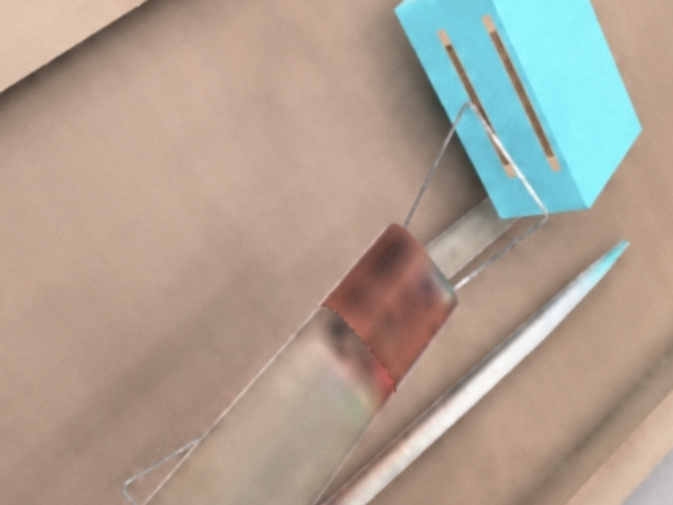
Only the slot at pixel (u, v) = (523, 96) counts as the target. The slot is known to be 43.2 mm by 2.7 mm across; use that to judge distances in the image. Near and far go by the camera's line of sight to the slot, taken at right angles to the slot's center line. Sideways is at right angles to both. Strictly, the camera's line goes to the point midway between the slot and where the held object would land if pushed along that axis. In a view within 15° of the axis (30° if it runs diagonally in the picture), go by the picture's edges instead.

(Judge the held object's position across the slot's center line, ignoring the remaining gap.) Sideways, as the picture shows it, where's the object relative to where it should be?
Too far right

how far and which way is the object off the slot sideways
8 mm right

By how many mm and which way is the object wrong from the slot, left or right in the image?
8 mm right

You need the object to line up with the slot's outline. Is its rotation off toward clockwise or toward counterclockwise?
It's off toward counterclockwise.

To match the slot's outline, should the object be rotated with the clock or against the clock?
with
